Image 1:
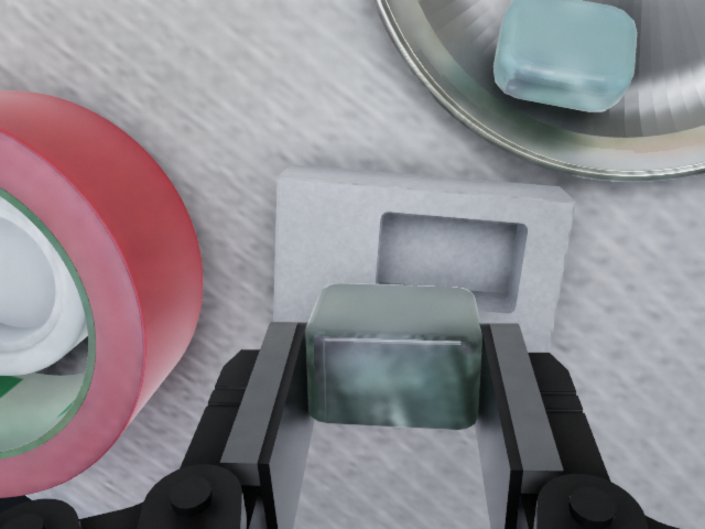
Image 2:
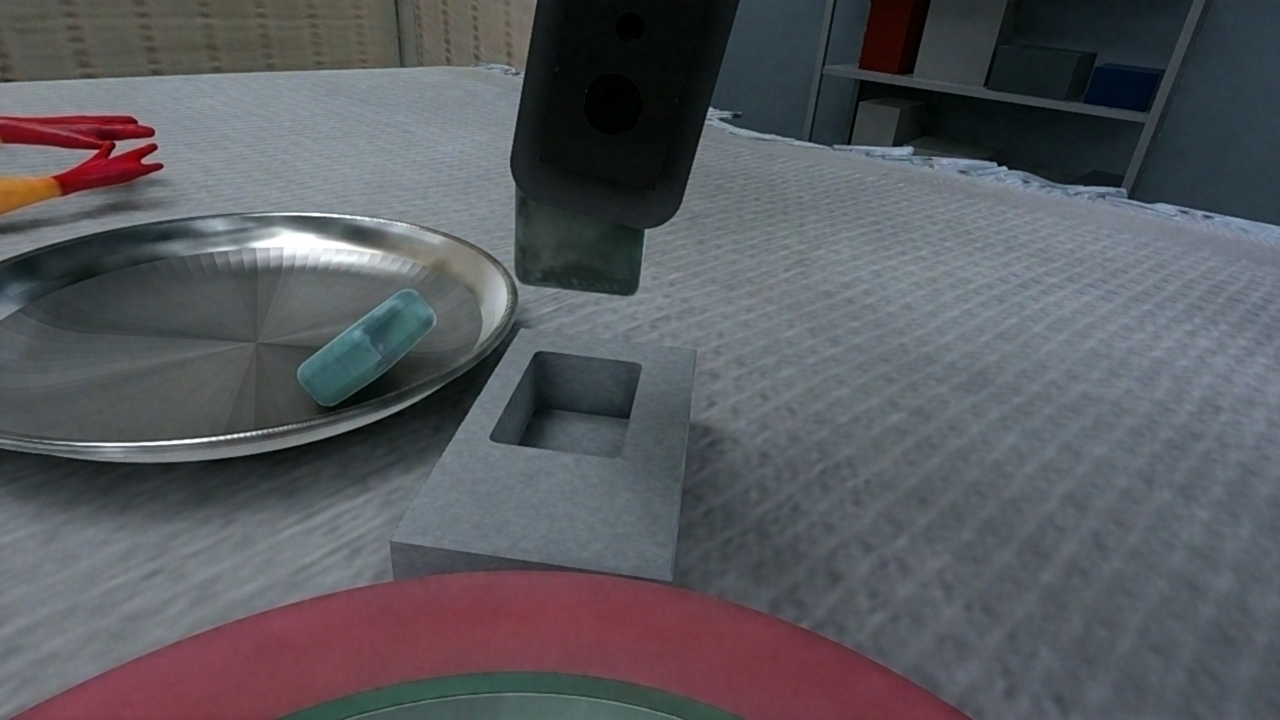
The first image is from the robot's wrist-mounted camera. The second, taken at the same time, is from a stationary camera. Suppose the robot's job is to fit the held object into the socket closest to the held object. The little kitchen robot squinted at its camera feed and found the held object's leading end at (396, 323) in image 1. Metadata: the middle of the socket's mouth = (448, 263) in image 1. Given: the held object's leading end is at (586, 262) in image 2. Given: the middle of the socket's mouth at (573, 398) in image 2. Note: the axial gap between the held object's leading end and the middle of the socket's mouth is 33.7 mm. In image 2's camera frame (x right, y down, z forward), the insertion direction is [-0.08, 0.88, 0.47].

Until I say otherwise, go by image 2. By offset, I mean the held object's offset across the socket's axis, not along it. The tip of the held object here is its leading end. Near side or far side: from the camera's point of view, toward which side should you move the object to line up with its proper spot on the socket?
Far side
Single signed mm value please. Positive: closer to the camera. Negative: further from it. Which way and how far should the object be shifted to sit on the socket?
-12.5
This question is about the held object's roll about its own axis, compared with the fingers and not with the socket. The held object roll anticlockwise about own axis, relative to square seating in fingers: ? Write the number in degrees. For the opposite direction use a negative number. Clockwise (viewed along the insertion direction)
-1
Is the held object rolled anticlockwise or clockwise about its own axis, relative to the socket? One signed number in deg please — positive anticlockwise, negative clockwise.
4
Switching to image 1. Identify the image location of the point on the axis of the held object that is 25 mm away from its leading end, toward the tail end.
(391, 383)
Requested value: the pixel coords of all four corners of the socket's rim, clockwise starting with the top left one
(381, 211), (528, 223), (514, 314), (373, 300)
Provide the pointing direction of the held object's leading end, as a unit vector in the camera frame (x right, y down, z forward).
[0.10, -0.32, 0.94]
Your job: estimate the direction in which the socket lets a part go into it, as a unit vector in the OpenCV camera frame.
[0.10, -0.31, 0.95]
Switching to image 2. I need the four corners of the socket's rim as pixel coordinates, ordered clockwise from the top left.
(536, 349), (643, 363), (619, 459), (486, 441)
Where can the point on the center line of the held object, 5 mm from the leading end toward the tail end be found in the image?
(588, 233)
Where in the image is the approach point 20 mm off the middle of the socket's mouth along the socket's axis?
(576, 307)
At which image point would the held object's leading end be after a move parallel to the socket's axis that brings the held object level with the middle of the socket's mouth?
(579, 433)
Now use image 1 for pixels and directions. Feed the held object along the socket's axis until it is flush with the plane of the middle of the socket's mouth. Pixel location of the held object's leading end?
(400, 272)
